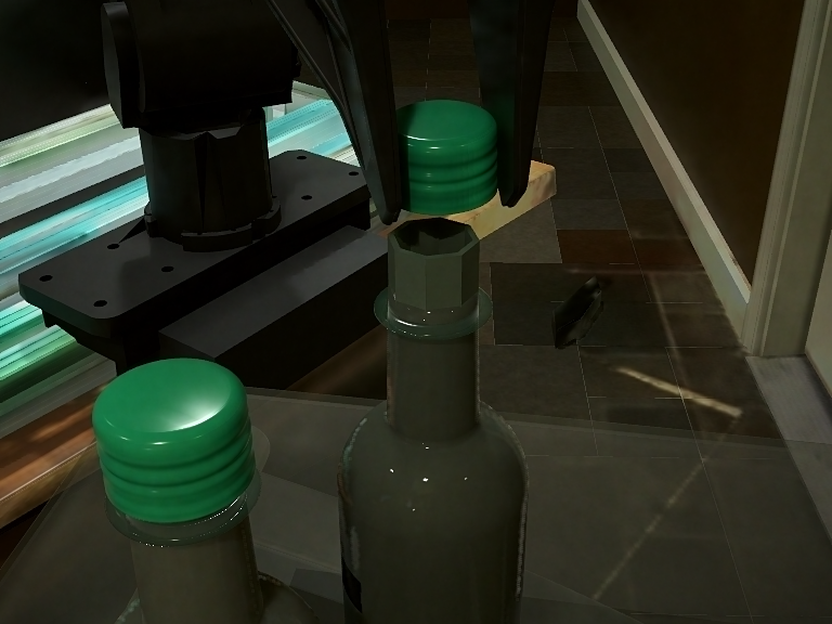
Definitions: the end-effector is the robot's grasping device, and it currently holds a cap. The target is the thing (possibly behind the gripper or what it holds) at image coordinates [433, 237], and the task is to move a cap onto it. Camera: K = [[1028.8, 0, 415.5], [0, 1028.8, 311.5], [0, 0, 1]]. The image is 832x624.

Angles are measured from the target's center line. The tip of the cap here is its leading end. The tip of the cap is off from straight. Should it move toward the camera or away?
toward

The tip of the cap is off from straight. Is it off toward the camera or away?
away

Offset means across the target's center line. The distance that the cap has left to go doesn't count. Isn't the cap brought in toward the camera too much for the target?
No

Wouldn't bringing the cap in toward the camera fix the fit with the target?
Yes

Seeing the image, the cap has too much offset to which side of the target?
The right

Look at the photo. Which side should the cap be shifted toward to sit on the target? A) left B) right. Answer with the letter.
A

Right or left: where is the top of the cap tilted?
left

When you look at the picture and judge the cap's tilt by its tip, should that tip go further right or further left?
The tip should go further left.

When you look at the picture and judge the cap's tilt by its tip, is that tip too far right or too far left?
The tip is too far right.
